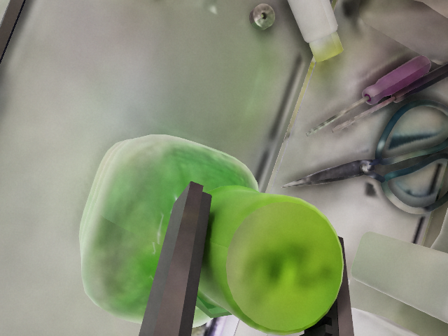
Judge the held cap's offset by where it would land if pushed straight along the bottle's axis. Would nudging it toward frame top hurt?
Yes

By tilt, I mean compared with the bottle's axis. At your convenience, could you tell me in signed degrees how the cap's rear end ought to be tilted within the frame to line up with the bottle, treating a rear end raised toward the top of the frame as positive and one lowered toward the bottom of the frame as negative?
-8°

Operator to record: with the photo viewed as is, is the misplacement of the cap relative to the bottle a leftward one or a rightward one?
Leftward

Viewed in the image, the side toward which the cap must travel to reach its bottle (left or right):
Right
